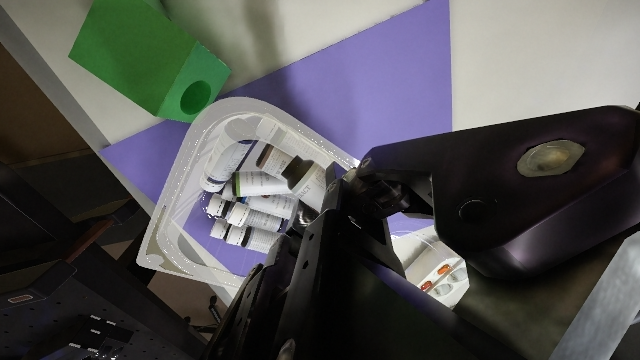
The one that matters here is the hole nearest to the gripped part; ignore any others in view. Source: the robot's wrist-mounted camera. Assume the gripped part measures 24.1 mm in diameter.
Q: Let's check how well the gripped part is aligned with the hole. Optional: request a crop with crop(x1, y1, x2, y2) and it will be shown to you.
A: crop(80, 0, 380, 300)
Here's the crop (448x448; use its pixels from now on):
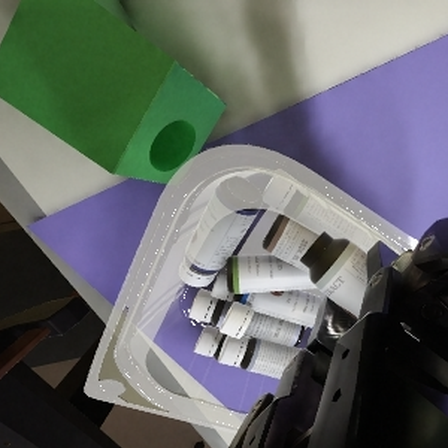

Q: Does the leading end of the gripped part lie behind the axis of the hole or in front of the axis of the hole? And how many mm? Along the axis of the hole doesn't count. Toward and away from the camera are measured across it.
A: 13.6 mm in front

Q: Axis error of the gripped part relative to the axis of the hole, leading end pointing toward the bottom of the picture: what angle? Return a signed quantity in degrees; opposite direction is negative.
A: -4
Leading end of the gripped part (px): (311, 245)
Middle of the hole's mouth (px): (174, 146)
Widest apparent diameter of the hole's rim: 58 px
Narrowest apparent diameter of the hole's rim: 38 px
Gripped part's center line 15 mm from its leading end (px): (340, 269)
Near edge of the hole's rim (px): (157, 134)
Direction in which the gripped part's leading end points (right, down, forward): [-0.76, -0.63, -0.14]
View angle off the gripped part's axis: 88 deg
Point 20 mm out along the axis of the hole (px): (213, 174)
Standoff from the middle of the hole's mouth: 73.8 mm
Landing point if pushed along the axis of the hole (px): (154, 134)
